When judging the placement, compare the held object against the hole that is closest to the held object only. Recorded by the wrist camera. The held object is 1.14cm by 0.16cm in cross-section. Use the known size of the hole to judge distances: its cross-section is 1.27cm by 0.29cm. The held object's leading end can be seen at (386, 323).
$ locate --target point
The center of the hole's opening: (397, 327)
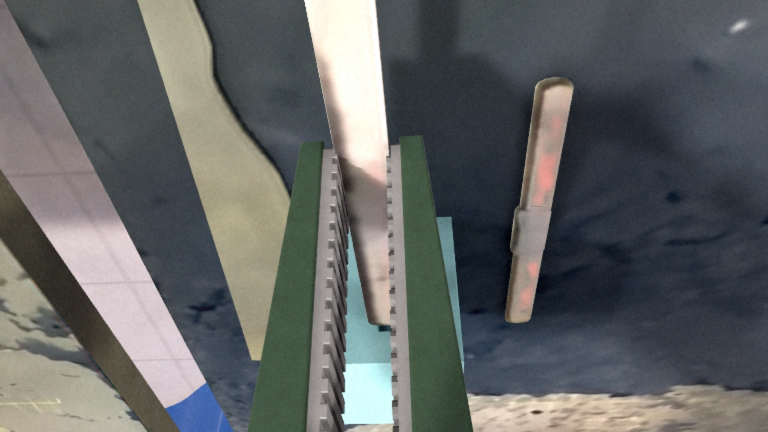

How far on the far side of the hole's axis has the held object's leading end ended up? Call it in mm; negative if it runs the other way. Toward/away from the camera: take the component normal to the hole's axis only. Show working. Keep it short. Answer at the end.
Leading end at (386, 323), hole at (397, 327)
Gap along the axis ≈ 1.8 mm
Pushed straight in, it lands at (387, 326)
Its miss has a component of 1.4 px to the far side
Scale that way ≈ 2.67 px/mm
Offset = 1.4 / 2.67 = 0.5 mm
Final answer: 0.5

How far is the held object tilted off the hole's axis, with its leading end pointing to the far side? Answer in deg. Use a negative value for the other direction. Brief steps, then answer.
Leading end at (386, 323)
50 mm back along its center line: (373, 233)
If it were straight, that would be at (375, 213)
The difference has a component of 19.0 px to the near side
At about 2.87 px/mm, that's 19.0 / 2.87 = 6.6 mm
Its back end leans asin(6.6 / 50) = 8° that way, so its leading end points to the far side
Final answer: 8

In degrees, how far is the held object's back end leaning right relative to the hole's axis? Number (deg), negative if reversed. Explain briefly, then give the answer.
Leading end at (386, 323)
50 mm back along its center line: (373, 233)
If it were straight, that would be at (375, 213)
The difference has a component of 3.0 px left
At about 3.95 px/mm, that's 3.0 / 3.95 = 0.8 mm
Its back end leans asin(0.8 / 50) = 1° that way, so its leading end points right
Final answer: -1
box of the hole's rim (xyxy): [377, 323, 417, 331]
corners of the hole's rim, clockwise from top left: (377, 324), (417, 323), (417, 330), (377, 331)
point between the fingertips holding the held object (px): (366, 186)
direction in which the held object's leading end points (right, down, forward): [0.07, 0.59, 0.80]
